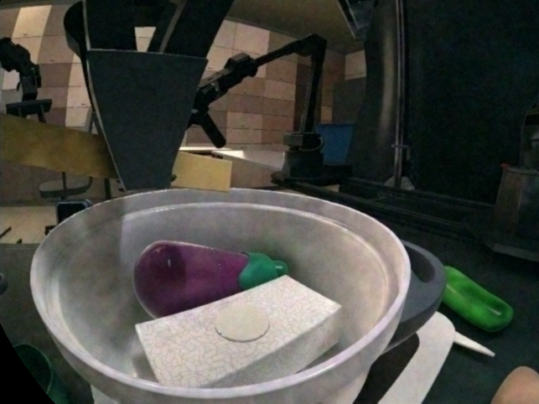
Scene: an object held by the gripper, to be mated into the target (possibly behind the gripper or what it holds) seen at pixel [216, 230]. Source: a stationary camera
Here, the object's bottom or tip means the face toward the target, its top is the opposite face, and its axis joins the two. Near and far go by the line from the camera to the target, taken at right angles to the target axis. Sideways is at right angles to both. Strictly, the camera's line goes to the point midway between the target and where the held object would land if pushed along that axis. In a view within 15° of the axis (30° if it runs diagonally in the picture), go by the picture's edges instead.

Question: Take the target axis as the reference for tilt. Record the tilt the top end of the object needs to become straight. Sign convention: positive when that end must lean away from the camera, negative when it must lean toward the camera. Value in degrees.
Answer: -10°

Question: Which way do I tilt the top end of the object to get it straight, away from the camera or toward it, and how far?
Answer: Toward the camera, 10 degrees

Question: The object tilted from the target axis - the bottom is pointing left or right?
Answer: left

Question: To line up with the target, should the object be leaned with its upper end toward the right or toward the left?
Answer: Its upper end should be leaned toward the left.

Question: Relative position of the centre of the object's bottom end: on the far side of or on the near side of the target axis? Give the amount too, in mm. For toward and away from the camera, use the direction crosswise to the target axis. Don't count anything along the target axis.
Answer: 0 mm

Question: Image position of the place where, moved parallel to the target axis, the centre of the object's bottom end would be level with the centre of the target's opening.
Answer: (111, 240)

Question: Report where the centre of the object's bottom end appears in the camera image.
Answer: (102, 176)

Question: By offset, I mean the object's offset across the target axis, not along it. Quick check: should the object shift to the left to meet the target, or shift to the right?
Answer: It should shift to the right.

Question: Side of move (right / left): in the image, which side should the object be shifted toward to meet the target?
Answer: Right
